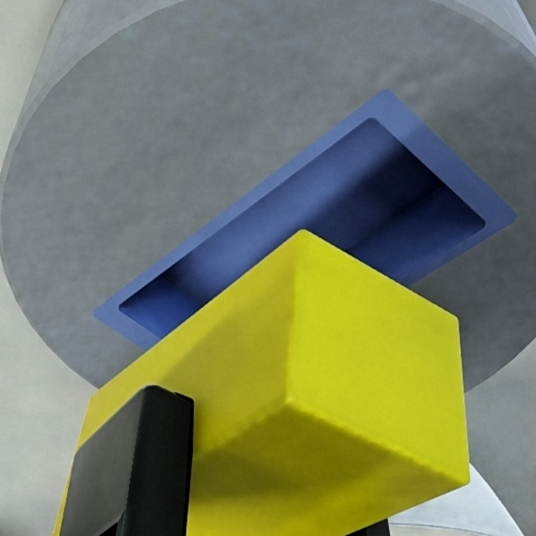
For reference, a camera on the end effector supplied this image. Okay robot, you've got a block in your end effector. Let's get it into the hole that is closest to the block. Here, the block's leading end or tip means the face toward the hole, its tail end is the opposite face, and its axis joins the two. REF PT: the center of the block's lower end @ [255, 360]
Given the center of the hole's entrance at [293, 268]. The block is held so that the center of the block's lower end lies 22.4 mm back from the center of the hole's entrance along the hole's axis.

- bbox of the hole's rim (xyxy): [115, 108, 486, 385]
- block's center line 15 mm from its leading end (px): [246, 437]
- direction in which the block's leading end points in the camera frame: [0.10, -0.79, 0.61]
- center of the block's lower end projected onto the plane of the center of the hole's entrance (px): [254, 270]
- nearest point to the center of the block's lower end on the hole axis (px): [299, 358]
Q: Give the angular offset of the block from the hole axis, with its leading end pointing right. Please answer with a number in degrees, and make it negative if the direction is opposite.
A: 6.4
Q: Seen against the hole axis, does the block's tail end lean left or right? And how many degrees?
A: 6.4 deg left
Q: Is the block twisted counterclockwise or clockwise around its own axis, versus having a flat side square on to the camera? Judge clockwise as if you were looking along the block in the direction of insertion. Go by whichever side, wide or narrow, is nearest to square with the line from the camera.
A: clockwise
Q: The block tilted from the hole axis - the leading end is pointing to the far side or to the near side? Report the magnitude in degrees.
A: 5.5 deg to the near side
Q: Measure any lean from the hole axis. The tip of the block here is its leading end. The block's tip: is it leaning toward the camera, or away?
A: toward
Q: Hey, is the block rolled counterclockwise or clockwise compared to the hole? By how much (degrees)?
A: 8.8 deg counterclockwise
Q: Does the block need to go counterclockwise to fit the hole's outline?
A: No
